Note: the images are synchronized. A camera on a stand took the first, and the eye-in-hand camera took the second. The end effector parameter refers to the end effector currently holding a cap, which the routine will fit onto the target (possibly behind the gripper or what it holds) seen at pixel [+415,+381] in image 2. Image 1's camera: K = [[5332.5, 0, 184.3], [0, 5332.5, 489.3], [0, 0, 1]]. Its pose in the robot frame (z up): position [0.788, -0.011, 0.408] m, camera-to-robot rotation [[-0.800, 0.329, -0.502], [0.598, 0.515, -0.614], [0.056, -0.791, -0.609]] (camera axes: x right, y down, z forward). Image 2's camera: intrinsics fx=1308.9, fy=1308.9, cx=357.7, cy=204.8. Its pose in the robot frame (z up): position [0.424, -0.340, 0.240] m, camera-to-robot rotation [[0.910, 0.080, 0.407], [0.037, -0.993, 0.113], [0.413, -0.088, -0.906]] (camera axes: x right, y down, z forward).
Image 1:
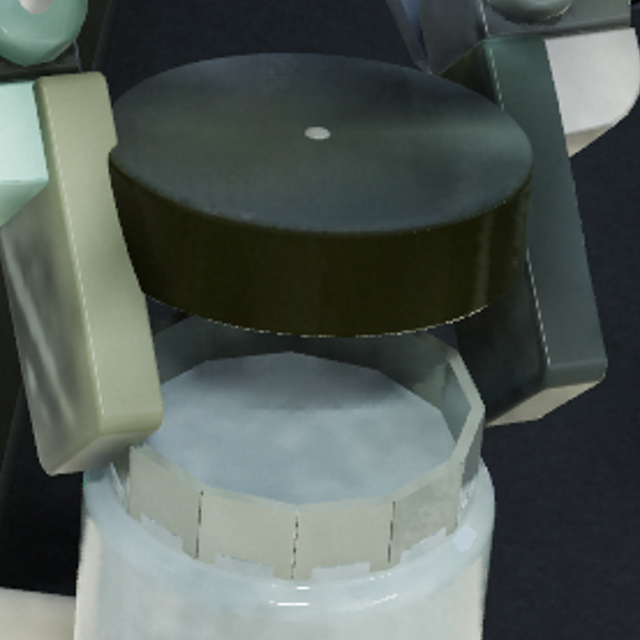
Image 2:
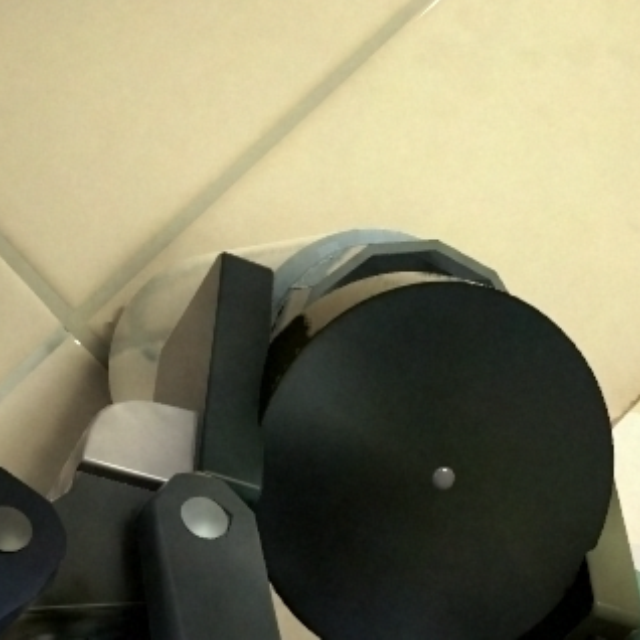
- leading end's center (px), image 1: (309, 244)
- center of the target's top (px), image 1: (297, 398)
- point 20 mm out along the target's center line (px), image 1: (311, 237)
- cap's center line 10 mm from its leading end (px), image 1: (315, 155)
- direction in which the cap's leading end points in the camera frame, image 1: [-0.05, 0.89, 0.46]
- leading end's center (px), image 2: (405, 453)
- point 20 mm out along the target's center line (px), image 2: (492, 387)
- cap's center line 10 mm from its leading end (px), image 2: (435, 473)
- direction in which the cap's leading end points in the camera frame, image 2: [-0.31, -0.05, 0.95]
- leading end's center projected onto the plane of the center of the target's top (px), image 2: (365, 445)
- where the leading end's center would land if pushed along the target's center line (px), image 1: (301, 336)

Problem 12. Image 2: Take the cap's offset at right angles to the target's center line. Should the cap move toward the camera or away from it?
away

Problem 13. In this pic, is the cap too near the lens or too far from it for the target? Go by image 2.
Too near

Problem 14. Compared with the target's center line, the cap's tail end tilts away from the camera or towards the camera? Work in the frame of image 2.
towards

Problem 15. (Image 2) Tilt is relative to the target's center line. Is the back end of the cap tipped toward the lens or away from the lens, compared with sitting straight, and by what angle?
Toward the lens, 5°

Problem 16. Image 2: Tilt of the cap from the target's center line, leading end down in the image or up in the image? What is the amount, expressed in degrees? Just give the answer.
9° up

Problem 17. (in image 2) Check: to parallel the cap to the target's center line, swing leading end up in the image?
no

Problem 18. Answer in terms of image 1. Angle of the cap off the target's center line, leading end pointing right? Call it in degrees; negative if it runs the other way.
1
